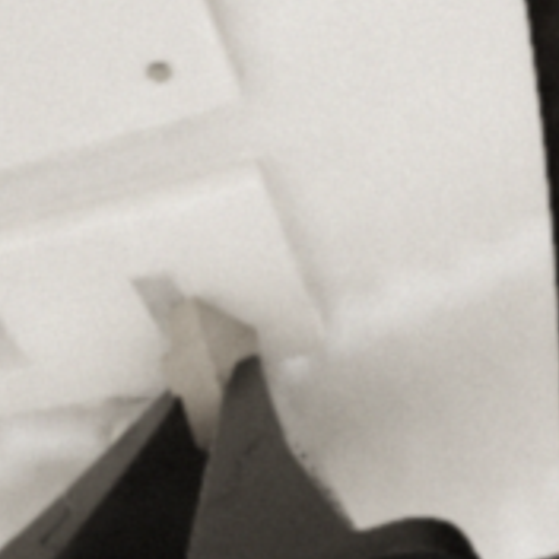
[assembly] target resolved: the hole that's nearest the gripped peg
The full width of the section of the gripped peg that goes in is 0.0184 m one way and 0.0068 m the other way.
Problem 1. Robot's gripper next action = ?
Swing the gripped peg's back end 5.4 degrees to the left and 7.2 degrees toward the viewer, pivoting on its leading end. Roll it 22.0 degrees clockwise, as seen from its back end. Move the gripped peg 8 mm to the left and 1 mm away from the viewer. Then guide it straight in.

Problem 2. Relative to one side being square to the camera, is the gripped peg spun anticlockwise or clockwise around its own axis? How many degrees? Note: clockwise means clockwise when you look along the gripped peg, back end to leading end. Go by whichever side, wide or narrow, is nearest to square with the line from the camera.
34.6 degrees anticlockwise

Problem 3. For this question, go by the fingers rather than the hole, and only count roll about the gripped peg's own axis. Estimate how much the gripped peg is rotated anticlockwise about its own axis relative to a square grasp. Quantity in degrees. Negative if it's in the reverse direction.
12.0

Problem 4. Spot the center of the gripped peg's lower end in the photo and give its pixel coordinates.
(212, 320)

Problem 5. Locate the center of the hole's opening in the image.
(167, 308)

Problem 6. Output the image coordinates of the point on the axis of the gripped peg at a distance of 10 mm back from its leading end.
(220, 366)

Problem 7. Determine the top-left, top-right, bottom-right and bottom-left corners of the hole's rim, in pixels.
(129, 280), (168, 270), (203, 334), (166, 342)

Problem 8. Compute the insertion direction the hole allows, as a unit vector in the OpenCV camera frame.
[-0.03, -0.57, 0.82]

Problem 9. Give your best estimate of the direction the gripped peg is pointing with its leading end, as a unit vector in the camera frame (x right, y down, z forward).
[-0.13, -0.66, 0.74]

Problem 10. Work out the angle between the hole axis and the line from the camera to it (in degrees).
49.5

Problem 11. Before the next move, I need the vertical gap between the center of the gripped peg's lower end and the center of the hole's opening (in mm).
4

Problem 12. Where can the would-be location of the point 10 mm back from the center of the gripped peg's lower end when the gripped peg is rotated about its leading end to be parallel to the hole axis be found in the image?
(214, 363)

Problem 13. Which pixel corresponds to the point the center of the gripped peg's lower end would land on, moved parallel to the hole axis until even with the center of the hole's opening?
(212, 303)
